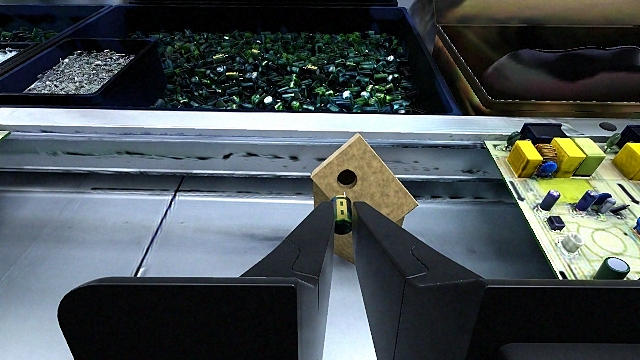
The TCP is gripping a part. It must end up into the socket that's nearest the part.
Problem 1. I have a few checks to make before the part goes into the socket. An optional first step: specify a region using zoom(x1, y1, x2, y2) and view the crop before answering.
zoom(260, 150, 360, 250)
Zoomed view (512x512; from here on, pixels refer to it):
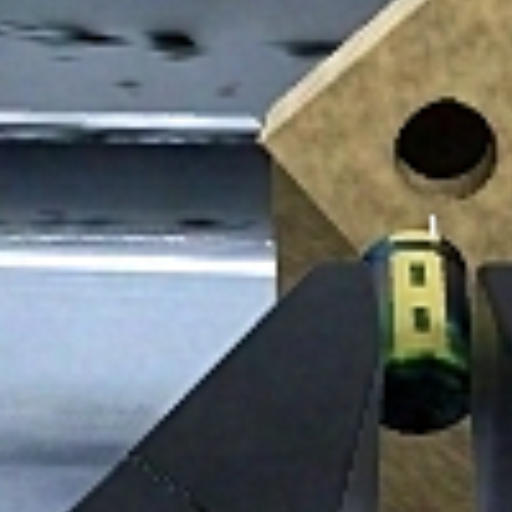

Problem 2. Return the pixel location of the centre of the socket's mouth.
(446, 151)

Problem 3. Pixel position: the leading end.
(410, 234)

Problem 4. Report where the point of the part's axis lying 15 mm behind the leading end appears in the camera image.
(418, 373)

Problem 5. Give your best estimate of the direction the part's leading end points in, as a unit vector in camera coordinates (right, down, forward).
[0.01, -0.61, 0.79]

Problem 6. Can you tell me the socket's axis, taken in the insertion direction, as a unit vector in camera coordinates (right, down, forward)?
[0.04, -0.20, 0.98]

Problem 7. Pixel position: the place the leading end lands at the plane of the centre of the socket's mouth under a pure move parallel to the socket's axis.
(404, 153)

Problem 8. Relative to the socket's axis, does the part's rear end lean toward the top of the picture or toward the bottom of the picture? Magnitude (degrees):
Down, 26°

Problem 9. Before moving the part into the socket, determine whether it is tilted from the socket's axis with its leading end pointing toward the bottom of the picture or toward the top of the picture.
Up
